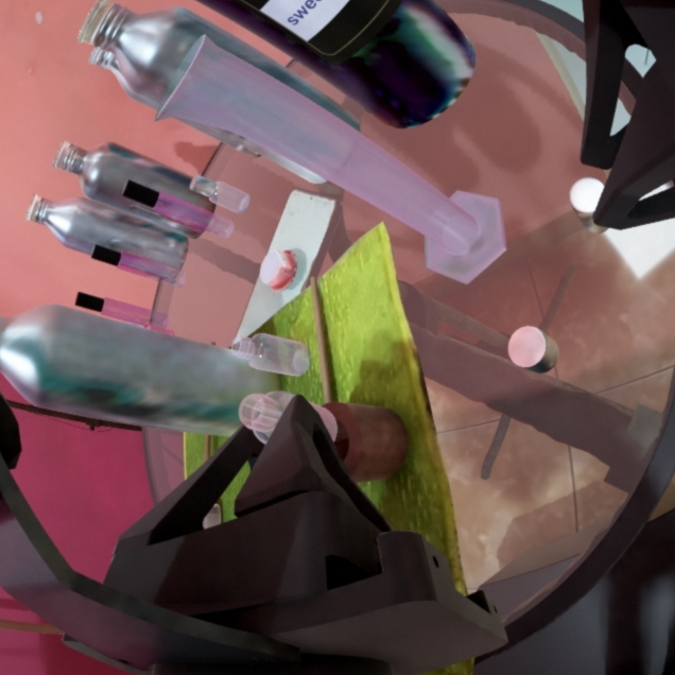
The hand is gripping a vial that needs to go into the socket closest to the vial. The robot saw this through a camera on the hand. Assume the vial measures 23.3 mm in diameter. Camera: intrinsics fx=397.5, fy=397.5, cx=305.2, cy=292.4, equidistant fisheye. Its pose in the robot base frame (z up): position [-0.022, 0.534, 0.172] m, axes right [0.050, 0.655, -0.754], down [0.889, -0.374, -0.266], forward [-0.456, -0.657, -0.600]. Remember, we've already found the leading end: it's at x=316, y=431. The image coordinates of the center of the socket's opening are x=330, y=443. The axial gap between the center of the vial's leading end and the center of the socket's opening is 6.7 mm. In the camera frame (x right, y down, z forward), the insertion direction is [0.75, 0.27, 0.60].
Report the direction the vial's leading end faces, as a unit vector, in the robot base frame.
[0.06, -0.35, -0.93]
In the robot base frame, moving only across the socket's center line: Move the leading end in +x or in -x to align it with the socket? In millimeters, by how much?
+x, 5.8 mm
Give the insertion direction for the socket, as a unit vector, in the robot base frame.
[0.00, 0.00, -1.00]
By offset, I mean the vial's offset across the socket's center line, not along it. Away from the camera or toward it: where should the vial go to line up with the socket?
Toward it
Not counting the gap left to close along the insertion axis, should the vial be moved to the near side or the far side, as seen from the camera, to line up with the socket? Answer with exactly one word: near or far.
near
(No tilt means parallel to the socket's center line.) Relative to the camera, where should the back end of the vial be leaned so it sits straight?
Away from the camera
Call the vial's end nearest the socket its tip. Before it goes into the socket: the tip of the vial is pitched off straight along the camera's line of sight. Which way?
Away from the lens
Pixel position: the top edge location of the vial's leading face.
x=318, y=408
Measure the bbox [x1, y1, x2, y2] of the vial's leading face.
[295, 408, 338, 454]
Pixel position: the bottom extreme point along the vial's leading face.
x=314, y=454
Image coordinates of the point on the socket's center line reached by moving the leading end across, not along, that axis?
x=319, y=443
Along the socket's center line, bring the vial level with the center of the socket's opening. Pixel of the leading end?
x=326, y=431
